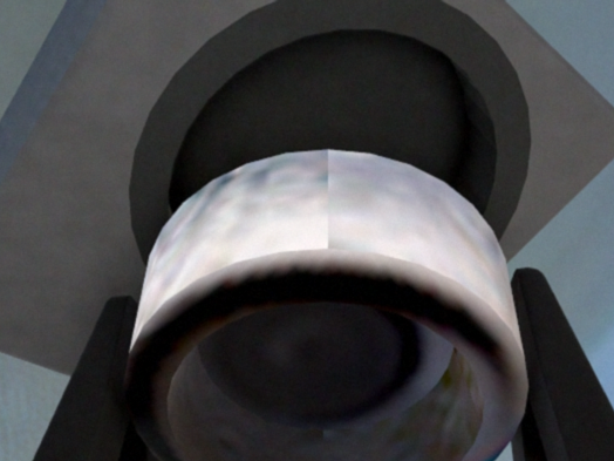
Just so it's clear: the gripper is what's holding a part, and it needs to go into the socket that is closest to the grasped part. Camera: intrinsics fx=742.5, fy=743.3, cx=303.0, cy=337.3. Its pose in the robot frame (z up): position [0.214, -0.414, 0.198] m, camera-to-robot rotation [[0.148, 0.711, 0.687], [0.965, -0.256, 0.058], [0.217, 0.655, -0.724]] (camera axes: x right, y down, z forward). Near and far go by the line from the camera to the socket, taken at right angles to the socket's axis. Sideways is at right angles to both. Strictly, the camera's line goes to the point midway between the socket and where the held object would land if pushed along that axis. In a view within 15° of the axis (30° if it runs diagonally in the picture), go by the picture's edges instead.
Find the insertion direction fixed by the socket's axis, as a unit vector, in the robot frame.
[0.00, 0.00, -1.00]

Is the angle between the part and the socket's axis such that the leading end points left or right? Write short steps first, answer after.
Leading end at (325, 312)
20 mm back along its center line: (324, 410)
If it were straight, that would be at (360, 406)
The difference has a component of 34.9 px left
At about 7.41 px/mm, that's 34.9 / 7.41 = 4.7 mm
Its rear end leans asin(4.7 / 20) = 14° that way, so its leading end points right
So: right

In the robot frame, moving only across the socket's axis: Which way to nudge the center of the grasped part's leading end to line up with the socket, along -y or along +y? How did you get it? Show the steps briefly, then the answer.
Move right ≈ 8.9 mm, along [-0.20, 0.98, 0.00]
Move farther from the camera ≈ -4.4 mm, along [0.98, 0.20, 0.00]
y: 8.9 × 0.98 + -4.4 × 0.2 = 7.8 mm
So: +y

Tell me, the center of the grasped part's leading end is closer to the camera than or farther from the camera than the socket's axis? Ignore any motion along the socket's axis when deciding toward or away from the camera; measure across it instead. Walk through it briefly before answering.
Leading end at (325, 312), socket at (337, 200)
Gap along the axis ≈ 19.7 mm
Pushed straight in, it lands at (298, 240)
Its miss has a component of 20.9 px farther from the camera
Scale that way ≈ 4.8 px/mm
Offset = 20.9 / 4.8 = 4.4 mm
So: farther

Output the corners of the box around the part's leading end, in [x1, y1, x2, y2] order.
[145, 150, 509, 428]

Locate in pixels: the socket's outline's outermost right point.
(495, 131)

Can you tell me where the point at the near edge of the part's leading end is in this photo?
(258, 159)

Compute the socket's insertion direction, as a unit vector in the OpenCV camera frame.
[-0.22, -0.65, 0.72]

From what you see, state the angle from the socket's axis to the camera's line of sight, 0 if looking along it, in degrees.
35°

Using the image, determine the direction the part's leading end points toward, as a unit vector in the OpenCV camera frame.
[0.03, -0.69, 0.73]
